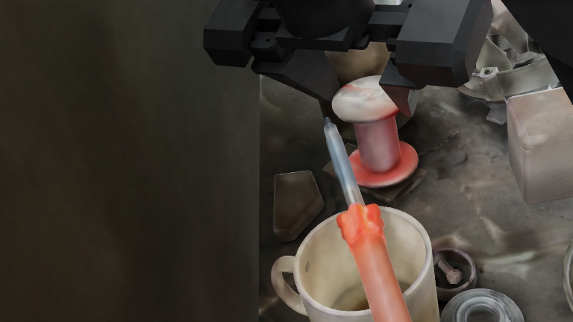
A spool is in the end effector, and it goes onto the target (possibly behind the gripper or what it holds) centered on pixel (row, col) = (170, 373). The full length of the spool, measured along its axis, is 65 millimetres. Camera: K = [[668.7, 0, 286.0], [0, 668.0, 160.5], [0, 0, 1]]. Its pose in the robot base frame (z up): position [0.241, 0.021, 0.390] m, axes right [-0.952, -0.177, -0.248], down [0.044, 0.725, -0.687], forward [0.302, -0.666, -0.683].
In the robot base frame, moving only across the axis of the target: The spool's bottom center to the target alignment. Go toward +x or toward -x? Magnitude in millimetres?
+x, 7.8 mm
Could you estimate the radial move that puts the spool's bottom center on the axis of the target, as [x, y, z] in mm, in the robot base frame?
[7.8, 1.2, 0.0]
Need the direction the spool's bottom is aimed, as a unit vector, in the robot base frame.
[0.00, 0.08, -1.00]
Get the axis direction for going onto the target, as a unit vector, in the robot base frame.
[0.00, 0.00, -1.00]
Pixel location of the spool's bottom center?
(381, 164)
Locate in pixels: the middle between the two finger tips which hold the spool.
(371, 107)
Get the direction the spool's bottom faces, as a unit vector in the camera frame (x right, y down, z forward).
[0.24, 0.74, 0.63]
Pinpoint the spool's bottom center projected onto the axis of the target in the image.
(371, 165)
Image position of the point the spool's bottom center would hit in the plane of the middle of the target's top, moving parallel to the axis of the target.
(382, 168)
